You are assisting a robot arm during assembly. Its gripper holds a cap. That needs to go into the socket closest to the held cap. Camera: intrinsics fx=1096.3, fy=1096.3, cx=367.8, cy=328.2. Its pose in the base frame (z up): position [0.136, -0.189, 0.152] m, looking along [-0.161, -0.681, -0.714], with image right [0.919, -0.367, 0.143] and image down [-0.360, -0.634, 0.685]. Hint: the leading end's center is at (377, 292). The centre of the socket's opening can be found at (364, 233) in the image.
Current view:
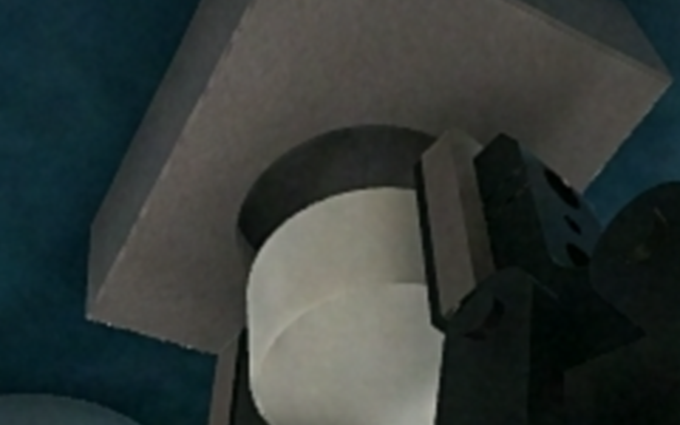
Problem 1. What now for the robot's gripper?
Tilt the cap's rear end 3° right, pivoting on its leading end. Move the cap 2 mm away from the camera. Then guide it straight in.
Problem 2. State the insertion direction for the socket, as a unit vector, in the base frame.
[0.00, 0.00, -1.00]
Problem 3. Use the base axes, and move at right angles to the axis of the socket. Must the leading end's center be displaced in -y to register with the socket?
yes
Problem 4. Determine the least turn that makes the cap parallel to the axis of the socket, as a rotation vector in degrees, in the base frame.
[1, 3, 0]
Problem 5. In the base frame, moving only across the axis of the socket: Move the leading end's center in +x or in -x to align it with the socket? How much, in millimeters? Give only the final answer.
0 mm
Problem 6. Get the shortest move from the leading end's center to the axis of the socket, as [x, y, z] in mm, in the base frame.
[-0.4, -2.1, 0.0]
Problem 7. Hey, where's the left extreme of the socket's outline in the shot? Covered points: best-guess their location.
(239, 261)
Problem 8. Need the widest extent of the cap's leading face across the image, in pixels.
258 px
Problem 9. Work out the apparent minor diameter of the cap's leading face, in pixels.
192 px
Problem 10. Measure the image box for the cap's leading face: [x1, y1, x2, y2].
[248, 188, 505, 382]
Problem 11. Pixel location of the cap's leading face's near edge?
(354, 190)
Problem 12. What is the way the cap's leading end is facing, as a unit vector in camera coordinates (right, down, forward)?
[-0.09, -0.69, 0.72]
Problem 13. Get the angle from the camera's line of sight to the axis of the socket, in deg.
40°
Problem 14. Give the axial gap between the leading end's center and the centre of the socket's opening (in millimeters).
16 mm
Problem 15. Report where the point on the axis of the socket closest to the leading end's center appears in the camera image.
(380, 303)
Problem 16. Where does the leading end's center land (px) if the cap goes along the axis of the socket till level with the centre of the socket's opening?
(361, 222)
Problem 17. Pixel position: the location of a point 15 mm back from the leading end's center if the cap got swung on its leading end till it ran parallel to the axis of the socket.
(394, 369)
